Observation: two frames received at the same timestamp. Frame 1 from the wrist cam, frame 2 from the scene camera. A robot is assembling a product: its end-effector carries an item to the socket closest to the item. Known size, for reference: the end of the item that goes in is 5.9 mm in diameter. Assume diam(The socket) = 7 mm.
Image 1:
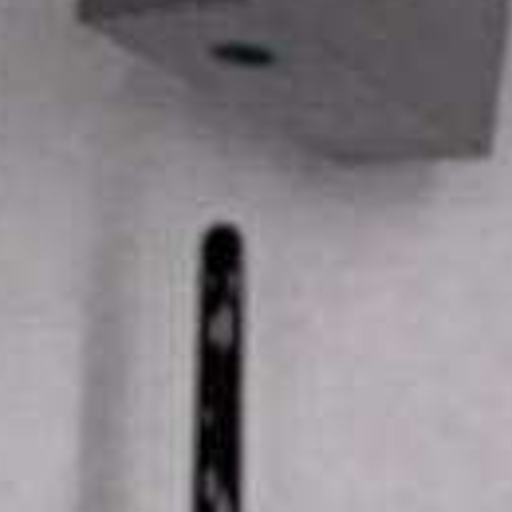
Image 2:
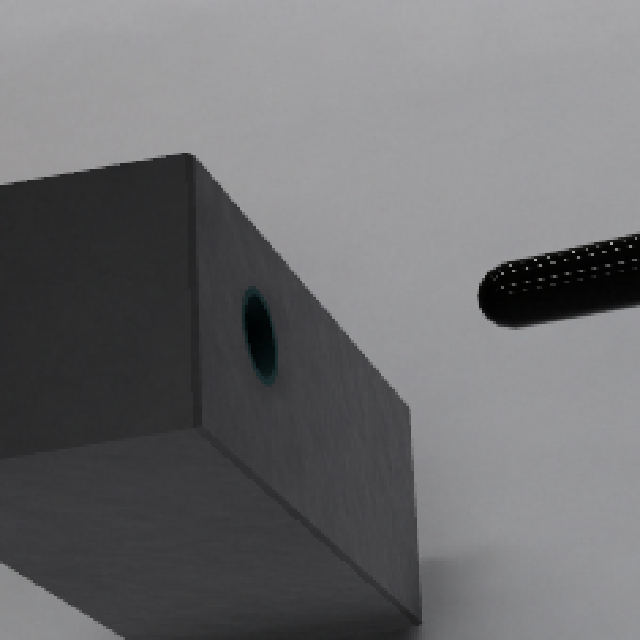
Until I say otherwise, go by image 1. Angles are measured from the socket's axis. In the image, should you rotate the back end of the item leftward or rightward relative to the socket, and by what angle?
Leftward, 6.9°
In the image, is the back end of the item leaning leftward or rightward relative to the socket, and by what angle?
Rightward, 6.9°
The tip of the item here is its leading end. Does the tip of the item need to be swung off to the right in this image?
Yes.
